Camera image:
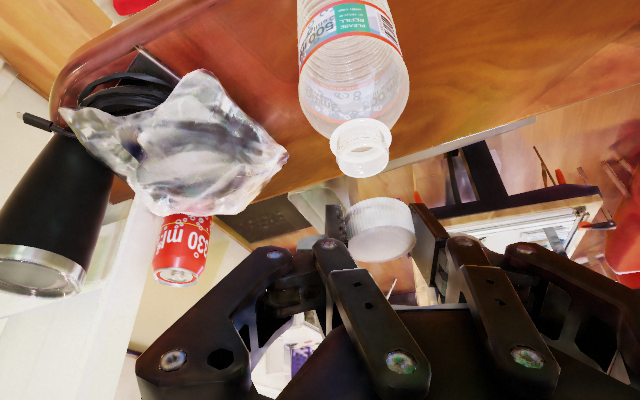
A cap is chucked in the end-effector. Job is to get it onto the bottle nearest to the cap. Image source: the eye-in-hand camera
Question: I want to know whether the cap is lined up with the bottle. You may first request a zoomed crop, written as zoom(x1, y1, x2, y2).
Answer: zoom(300, 120, 450, 270)
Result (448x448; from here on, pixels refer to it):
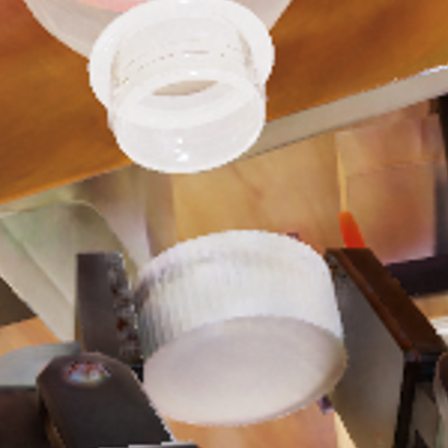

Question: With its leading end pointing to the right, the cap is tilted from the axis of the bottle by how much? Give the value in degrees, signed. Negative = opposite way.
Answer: -2

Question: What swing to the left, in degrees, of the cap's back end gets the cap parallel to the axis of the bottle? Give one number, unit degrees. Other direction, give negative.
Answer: 2

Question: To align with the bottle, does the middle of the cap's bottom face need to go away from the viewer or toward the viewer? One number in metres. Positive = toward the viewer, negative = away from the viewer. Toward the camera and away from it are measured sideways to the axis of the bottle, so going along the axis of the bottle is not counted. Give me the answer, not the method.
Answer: -0.0004

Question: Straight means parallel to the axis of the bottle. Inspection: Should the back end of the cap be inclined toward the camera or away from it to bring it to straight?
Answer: The back end should be inclined 4° away from the camera.

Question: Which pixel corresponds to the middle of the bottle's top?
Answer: (189, 126)

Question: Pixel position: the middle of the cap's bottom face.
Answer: (227, 293)

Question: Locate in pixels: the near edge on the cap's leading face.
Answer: (218, 229)

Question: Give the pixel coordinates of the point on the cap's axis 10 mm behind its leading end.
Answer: (237, 348)

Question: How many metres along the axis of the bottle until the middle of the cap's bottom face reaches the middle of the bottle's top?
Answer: 0.0338 m

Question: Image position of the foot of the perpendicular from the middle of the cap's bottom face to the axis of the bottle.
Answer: (213, 296)

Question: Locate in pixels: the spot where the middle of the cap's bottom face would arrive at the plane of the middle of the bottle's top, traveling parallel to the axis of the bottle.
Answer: (201, 123)
